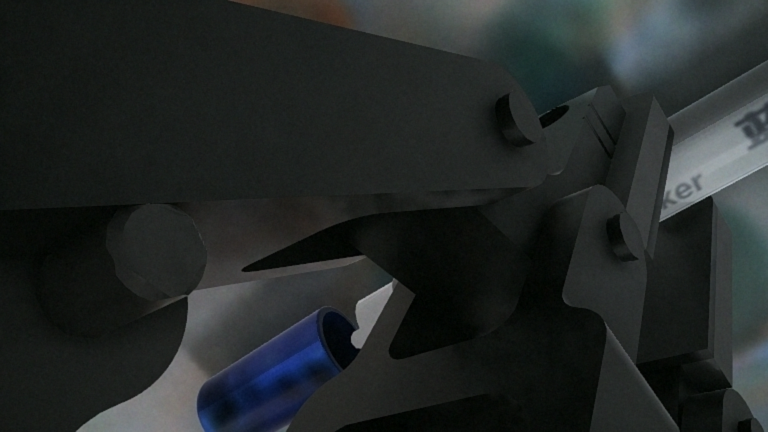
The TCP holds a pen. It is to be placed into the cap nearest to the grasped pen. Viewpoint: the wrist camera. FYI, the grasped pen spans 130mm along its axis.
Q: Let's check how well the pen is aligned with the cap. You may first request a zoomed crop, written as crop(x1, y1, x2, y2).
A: crop(280, 290, 410, 420)
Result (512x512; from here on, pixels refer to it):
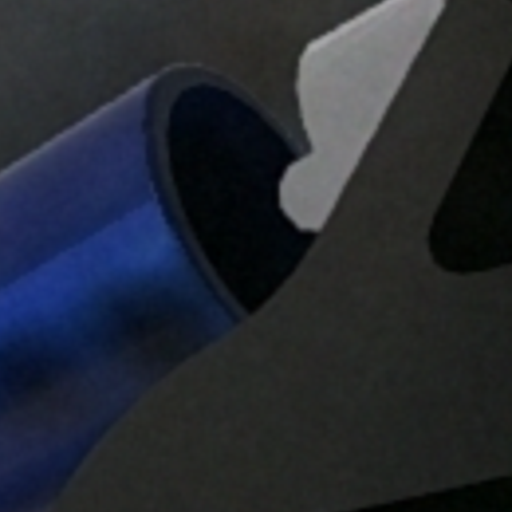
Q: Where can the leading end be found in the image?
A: x=287, y=210
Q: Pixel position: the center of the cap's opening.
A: x=259, y=215
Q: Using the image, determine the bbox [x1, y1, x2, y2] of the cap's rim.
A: [167, 83, 348, 349]
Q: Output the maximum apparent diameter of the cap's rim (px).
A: 295 px
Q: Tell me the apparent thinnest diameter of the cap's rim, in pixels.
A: 130 px
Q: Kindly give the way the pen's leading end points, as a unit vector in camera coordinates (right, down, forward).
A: [-0.81, 0.50, 0.31]
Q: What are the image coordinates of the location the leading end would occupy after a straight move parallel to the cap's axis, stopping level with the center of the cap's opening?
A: x=269, y=220
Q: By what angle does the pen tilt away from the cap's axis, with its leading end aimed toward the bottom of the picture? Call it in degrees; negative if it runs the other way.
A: -1
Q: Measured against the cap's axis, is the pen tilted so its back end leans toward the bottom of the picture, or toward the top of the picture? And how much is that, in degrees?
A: down, 1°
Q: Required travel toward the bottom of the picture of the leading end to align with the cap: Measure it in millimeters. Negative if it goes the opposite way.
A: 0
